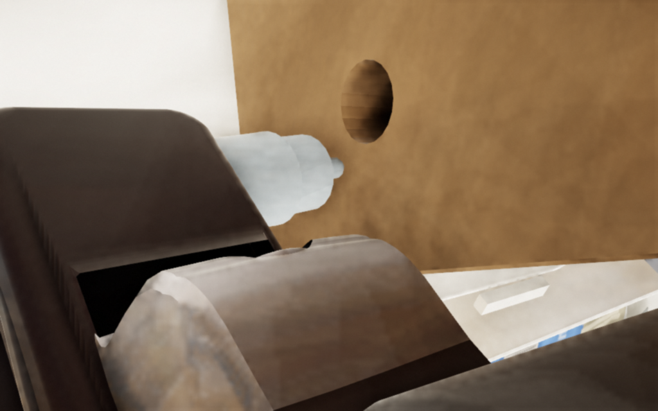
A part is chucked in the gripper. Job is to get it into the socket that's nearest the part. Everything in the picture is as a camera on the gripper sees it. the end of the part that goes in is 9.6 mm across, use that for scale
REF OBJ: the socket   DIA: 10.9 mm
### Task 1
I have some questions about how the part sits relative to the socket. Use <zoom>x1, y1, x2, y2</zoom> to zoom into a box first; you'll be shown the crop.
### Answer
<zoom>170, 0, 560, 390</zoom>
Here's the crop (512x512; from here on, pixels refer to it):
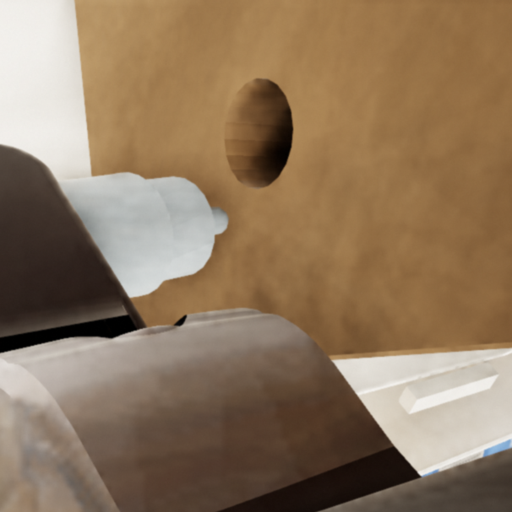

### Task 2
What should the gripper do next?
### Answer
Tilt the part's back end 5 degrees toward the top of the picture and 12 degrees away from the viewer, pivoting on its leading end. Move the part 8.6 mm toward the top of the picture and 2.2 mm toward the viewer. Then push it straight in.

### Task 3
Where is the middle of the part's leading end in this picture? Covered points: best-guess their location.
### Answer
(224, 219)

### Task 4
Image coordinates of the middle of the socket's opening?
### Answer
(257, 133)

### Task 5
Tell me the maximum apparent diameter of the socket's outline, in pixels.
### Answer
111 px

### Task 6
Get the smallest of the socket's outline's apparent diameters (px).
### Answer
68 px

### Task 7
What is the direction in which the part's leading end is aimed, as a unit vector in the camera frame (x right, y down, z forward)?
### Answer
[0.68, -0.15, 0.72]

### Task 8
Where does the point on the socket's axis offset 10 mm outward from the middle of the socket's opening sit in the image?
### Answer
(173, 129)

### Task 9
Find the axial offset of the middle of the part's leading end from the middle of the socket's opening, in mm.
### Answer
2.2 mm

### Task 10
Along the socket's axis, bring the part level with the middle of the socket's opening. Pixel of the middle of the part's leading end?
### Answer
(241, 218)
